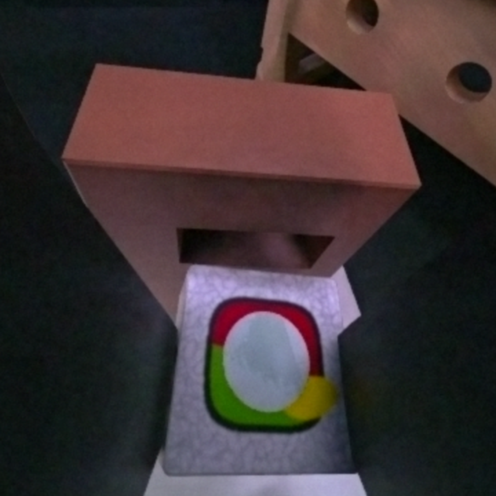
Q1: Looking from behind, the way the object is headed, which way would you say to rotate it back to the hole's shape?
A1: Counterclockwise.

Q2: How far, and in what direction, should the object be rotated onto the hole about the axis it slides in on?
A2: 7 degrees counterclockwise

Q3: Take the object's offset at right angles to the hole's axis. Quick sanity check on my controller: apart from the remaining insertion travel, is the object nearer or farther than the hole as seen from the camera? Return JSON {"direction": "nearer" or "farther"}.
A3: {"direction": "farther"}

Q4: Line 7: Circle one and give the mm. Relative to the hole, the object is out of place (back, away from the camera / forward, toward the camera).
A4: Back, away from the camera, 3.5 mm

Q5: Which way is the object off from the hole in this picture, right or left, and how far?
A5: Right, 0.7 mm

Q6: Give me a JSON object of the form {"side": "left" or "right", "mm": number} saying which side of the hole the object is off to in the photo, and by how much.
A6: {"side": "right", "mm": 0.7}

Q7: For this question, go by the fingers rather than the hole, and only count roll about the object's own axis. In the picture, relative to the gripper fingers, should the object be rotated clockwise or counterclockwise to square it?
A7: It should be rotated counterclockwise.

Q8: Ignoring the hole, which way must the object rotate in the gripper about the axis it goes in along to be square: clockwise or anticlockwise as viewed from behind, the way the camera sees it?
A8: anticlockwise
